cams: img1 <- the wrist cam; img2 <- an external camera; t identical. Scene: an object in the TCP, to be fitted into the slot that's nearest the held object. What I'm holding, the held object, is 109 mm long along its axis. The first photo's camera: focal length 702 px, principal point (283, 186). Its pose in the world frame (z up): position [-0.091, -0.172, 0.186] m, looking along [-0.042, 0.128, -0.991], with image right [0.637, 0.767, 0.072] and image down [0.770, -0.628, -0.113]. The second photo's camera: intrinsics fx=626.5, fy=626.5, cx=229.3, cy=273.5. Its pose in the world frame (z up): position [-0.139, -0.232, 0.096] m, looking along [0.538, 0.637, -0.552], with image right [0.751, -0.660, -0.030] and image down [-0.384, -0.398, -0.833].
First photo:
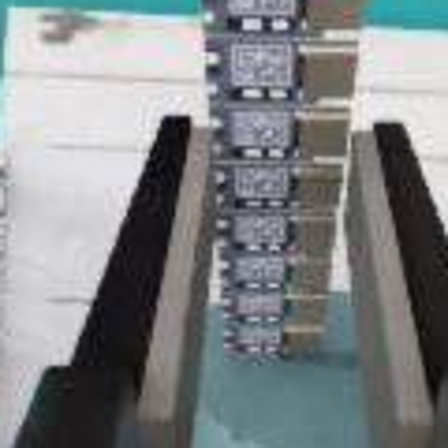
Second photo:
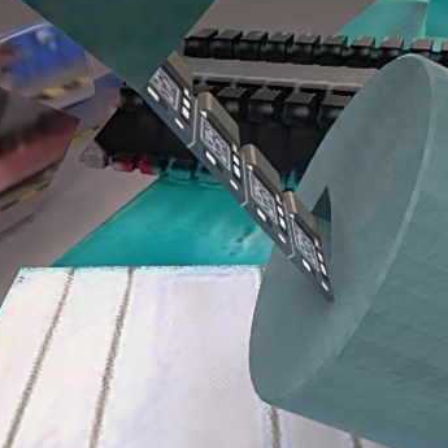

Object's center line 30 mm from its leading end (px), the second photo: (204, 130)
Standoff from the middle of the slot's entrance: 1.1 mm
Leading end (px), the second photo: (323, 264)
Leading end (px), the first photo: (272, 351)

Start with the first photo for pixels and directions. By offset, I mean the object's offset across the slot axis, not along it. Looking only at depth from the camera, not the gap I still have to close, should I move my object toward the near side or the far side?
Toward the far side.

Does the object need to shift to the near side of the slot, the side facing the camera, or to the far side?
far

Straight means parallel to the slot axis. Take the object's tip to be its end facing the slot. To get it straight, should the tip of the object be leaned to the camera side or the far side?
Lean it 28° to the camera side.

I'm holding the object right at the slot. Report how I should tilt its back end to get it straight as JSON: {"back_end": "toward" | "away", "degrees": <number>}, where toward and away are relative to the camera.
{"back_end": "away", "degrees": 28}
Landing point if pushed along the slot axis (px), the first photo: (271, 355)
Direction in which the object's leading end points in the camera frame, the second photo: [0.62, 0.62, 0.48]
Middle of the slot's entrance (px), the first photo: (335, 359)

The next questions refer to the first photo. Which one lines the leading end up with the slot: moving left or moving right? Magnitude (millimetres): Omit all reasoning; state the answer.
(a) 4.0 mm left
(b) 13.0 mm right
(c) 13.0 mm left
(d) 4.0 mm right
b

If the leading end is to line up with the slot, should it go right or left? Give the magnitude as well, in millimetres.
Right, 13.0 mm
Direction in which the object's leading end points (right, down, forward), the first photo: [-0.01, 0.69, 0.73]
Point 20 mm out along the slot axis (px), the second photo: (221, 185)
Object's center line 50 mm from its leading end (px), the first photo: (272, 180)
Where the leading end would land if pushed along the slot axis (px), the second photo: (329, 266)
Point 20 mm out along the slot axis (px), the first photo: (348, 271)
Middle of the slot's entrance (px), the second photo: (323, 228)

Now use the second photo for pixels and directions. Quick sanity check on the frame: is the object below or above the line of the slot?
Below

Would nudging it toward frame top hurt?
No

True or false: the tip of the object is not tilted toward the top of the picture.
True

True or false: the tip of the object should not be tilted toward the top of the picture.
False

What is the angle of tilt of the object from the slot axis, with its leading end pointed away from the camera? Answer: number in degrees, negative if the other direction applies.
18
